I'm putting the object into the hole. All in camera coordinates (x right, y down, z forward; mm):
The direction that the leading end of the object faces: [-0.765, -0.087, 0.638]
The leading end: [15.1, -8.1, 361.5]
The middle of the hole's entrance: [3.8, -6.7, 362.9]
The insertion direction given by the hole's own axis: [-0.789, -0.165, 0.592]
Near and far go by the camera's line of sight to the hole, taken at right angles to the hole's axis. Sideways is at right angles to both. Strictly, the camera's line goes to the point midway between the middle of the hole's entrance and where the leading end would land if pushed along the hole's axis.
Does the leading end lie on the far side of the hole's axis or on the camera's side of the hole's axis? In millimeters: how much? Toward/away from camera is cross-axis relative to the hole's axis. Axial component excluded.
Far side, 5.4 mm
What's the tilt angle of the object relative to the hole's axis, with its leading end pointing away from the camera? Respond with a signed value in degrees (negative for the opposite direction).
3
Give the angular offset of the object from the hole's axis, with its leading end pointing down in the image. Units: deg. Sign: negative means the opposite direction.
4
